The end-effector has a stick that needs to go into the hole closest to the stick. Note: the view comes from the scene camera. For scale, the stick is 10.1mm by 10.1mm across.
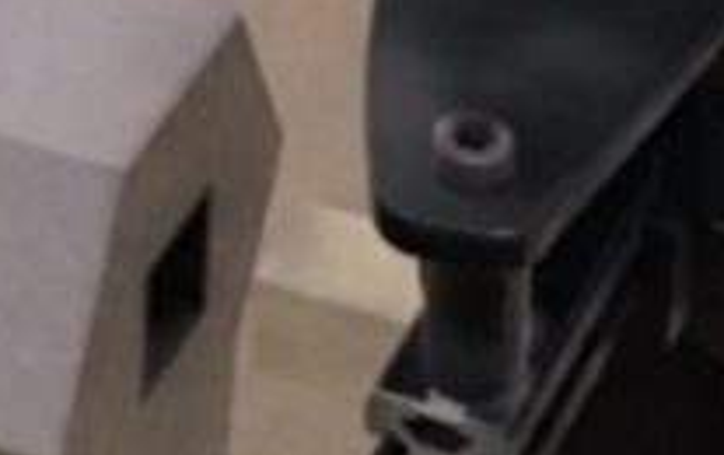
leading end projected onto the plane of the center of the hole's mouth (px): [183, 256]
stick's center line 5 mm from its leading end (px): [335, 300]
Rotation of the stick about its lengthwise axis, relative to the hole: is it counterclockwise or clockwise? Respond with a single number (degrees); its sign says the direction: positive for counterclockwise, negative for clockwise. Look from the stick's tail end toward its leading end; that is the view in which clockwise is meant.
+4
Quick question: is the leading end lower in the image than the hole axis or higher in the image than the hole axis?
higher
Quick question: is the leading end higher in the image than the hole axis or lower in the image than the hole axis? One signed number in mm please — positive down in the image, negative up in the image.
-2.9
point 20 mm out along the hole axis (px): [411, 360]
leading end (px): [276, 283]
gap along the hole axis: 8.0 mm
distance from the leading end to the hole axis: 3.0 mm
